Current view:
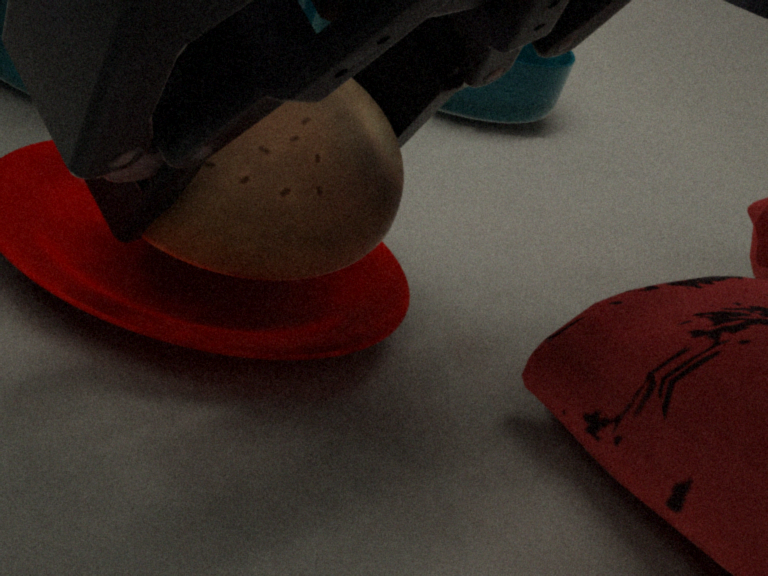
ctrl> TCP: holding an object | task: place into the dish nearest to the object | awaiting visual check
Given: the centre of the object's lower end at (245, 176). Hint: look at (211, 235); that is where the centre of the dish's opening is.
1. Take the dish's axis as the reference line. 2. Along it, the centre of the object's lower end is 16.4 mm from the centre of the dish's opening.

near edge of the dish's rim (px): (184, 325)
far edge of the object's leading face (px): (268, 91)
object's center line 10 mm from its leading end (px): (254, 142)
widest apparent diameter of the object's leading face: 301 px
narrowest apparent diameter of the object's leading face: 191 px
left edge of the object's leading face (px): (98, 135)
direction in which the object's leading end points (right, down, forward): [-0.29, 0.67, 0.69]
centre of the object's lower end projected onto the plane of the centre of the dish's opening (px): (227, 240)

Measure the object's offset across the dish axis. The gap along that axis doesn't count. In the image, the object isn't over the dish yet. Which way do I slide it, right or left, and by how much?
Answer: Left, 4 mm

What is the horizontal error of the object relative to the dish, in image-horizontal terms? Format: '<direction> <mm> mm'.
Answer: right 4 mm

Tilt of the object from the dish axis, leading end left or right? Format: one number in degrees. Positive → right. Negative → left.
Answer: 1

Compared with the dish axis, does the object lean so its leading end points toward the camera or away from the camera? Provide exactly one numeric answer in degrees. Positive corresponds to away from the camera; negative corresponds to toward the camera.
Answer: 18

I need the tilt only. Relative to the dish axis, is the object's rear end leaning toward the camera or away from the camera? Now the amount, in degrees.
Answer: toward, 18°
